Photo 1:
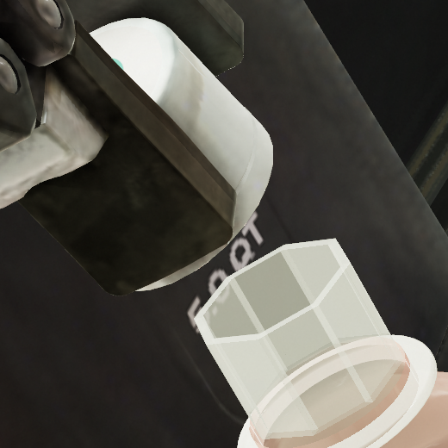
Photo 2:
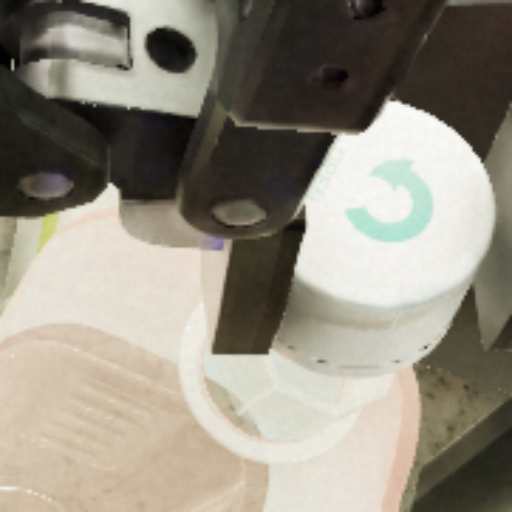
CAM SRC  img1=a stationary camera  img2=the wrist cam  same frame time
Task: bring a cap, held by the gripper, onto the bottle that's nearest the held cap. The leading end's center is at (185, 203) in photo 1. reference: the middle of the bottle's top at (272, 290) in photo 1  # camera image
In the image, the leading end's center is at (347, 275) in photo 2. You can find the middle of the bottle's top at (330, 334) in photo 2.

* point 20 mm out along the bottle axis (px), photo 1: (207, 178)
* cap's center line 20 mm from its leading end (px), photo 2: (371, 207)
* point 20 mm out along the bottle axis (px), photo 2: (385, 296)
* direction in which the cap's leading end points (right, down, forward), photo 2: [-0.02, 0.32, 0.95]
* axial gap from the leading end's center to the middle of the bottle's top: 20.2 mm
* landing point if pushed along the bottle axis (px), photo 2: (294, 317)
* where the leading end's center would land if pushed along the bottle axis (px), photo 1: (251, 316)
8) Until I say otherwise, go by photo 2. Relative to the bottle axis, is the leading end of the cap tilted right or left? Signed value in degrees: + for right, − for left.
14
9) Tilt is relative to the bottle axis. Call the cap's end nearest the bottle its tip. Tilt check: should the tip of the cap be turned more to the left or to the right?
left
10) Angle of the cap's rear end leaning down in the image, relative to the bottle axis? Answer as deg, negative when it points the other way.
-6
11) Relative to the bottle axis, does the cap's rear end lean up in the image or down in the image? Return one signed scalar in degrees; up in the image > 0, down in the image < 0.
6
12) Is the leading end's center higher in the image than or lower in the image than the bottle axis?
higher
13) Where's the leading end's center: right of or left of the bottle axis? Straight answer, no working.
left
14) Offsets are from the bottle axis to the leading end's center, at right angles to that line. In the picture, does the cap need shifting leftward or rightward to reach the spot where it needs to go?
It needs shifting rightward.
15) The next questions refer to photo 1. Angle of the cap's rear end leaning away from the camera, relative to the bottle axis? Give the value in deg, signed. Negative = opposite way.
-10
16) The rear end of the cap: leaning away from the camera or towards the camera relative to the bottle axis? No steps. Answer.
towards
